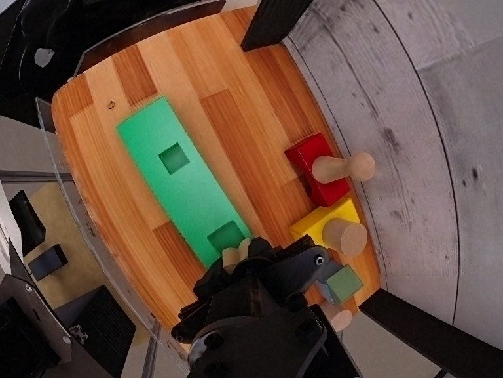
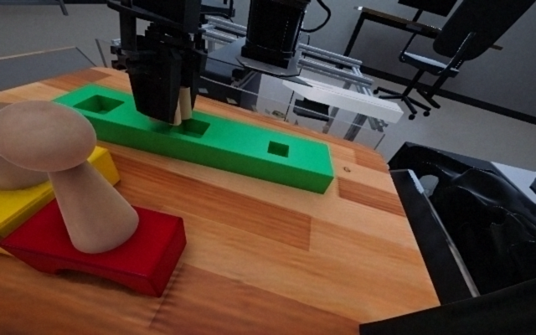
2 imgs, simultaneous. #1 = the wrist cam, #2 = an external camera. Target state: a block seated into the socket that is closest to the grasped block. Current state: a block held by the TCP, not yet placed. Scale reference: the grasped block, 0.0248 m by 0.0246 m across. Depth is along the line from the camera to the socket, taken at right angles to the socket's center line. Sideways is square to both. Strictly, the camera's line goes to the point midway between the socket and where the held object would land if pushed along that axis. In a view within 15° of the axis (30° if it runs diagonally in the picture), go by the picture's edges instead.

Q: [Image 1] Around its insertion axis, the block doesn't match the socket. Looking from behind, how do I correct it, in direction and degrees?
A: Counter-clockwise by 4°
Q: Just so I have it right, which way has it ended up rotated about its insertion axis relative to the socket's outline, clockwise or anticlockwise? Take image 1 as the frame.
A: Clockwise
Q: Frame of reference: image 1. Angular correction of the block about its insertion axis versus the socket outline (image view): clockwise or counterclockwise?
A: counterclockwise
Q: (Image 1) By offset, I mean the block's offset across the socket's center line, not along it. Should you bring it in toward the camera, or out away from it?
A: In toward the camera
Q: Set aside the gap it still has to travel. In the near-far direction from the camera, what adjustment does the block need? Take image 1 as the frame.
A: Move it nearer the camera.
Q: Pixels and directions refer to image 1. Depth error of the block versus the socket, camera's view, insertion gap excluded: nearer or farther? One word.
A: farther
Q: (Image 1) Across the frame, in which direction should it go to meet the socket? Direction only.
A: left
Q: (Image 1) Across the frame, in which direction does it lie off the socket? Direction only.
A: right
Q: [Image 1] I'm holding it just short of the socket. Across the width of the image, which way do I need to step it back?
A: To the left.
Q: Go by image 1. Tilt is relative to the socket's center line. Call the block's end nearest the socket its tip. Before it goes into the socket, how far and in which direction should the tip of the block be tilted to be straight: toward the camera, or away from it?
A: 7° away from the camera
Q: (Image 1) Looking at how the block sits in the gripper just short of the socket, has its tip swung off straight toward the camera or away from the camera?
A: Its tip has swung 7° toward the camera.
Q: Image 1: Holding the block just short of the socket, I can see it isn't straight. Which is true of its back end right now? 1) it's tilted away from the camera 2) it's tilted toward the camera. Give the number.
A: 1
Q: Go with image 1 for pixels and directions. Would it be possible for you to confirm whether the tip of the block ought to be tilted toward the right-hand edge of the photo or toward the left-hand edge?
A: It ought to be tilted toward the left-hand edge.
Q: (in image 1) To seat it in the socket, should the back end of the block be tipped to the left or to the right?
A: right
